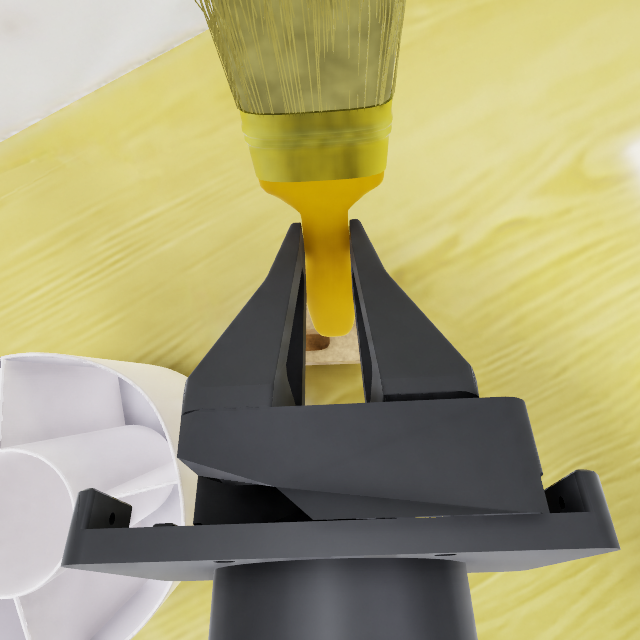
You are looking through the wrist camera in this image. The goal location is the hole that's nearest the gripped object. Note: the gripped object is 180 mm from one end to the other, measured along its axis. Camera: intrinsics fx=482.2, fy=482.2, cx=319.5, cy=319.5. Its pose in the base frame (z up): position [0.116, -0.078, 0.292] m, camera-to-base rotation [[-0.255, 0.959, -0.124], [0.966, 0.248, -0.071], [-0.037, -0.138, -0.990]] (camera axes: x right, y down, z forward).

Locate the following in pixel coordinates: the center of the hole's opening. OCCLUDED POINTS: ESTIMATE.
(309, 340)
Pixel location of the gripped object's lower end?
(334, 332)
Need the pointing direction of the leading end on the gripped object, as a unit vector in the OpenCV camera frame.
[0.06, 0.42, 0.90]
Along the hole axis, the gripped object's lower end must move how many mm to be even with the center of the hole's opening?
Can't tell exactly from nearly end-on: probably 6 to 34 mm. A look from the side would help.
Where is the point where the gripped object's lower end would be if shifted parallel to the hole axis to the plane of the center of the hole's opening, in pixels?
(334, 337)
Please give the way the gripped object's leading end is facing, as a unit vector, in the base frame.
[0.28, 0.10, -0.95]
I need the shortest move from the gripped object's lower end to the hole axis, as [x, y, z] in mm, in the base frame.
[5.1, -13.1, 0.0]
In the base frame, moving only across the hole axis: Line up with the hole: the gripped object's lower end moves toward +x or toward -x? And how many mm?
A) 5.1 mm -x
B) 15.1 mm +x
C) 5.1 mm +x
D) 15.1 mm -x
C
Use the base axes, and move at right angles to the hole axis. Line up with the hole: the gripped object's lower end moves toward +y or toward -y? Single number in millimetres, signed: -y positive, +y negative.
13.1
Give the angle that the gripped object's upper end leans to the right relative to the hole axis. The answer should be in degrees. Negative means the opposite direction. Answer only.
-1
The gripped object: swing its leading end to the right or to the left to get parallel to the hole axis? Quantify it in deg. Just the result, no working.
Left, 1 degree
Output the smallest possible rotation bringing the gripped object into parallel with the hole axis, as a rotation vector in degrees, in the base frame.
[-6, 16, 0]
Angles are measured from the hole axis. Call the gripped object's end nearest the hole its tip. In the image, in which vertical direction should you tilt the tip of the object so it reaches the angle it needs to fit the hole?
Up
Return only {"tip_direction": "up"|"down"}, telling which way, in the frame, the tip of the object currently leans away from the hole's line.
{"tip_direction": "down"}
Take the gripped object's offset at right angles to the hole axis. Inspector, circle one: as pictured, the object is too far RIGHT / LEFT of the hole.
Right
